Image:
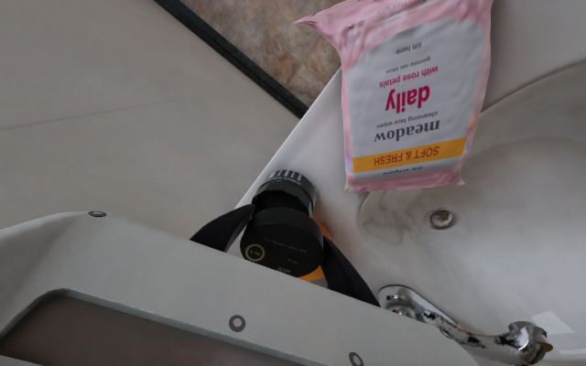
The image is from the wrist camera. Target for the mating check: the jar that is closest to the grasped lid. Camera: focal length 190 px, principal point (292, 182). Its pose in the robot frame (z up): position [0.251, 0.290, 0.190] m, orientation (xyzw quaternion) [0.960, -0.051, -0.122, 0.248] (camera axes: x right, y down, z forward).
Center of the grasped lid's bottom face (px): (283, 236)
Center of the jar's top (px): (279, 216)
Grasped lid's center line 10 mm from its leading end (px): (282, 245)
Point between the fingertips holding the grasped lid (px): (285, 227)
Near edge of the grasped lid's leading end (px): (295, 209)
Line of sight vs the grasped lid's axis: 48.3°
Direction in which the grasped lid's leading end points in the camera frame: [0.10, -0.52, 0.85]
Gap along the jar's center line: 21 mm
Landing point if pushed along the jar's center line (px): (289, 221)
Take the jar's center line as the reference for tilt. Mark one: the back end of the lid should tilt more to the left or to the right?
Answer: left
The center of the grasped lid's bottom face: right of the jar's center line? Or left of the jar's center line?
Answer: Right
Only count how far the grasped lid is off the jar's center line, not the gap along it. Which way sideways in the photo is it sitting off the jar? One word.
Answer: right
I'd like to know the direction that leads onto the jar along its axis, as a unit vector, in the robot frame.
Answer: [0.00, 0.00, -1.00]
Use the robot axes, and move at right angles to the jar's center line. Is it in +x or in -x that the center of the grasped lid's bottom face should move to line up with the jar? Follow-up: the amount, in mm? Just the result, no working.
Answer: 10 mm -x
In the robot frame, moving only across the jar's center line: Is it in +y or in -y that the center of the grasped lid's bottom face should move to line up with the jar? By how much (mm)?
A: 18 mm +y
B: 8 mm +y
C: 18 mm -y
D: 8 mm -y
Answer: B
